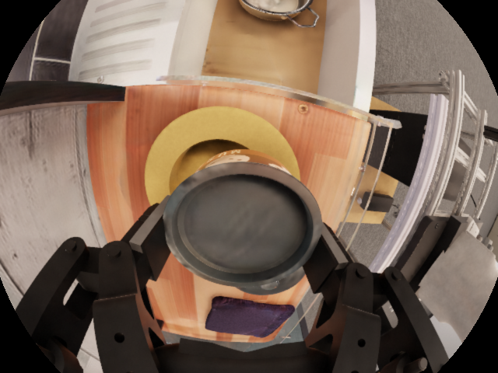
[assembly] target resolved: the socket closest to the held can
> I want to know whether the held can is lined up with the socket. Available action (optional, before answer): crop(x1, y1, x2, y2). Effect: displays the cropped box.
crop(110, 80, 340, 310)
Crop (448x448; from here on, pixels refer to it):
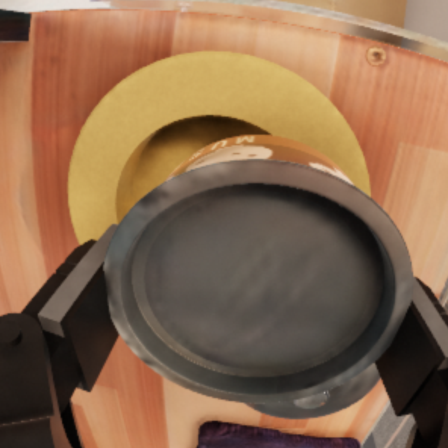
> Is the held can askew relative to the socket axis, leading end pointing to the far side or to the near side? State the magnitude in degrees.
3° to the near side
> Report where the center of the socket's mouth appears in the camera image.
(211,218)
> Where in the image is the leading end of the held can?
(258,241)
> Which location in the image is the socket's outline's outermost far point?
(202,299)
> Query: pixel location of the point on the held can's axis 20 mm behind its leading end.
(257,284)
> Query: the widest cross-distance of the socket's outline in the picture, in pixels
200
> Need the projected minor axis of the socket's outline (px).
183
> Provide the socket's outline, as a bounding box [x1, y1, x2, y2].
[115, 115, 314, 300]
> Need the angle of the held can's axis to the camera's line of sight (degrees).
31
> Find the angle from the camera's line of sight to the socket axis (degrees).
25
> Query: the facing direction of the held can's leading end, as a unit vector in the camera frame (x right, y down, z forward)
[-0.02, -0.42, 0.91]
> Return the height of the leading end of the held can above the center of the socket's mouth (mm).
14.8
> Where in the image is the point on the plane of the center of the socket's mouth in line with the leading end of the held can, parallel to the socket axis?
(258,219)
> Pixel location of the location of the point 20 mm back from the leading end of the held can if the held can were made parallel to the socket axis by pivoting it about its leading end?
(257,281)
